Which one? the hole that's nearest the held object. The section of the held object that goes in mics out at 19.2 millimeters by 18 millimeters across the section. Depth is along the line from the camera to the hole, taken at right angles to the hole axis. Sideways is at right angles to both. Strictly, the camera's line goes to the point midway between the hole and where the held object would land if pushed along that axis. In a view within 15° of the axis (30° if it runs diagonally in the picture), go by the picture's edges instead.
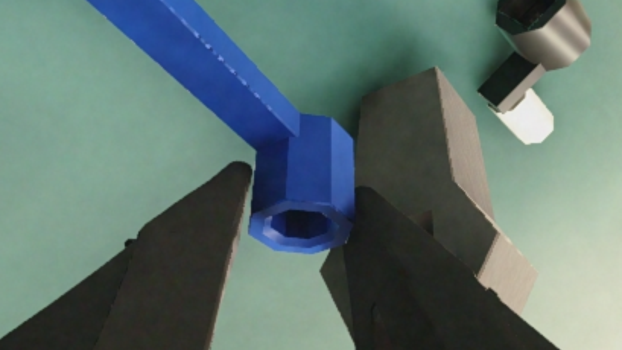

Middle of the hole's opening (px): (399, 253)
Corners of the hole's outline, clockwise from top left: (367, 226), (432, 209), (435, 286), (366, 297)
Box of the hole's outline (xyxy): [366, 209, 435, 297]
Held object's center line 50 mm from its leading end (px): (118, 38)
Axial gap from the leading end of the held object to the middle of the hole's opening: 35 mm
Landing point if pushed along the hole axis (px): (413, 265)
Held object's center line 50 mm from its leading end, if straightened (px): (109, 53)
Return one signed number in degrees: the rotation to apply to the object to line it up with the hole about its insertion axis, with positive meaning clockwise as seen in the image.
5
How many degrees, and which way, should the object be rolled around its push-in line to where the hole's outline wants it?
5° clockwise.
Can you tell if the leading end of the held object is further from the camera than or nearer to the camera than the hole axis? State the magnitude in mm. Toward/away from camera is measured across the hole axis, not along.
Nearer, 5 mm
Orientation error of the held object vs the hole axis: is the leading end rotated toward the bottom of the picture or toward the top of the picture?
Down
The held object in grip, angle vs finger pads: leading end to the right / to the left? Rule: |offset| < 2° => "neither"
Right
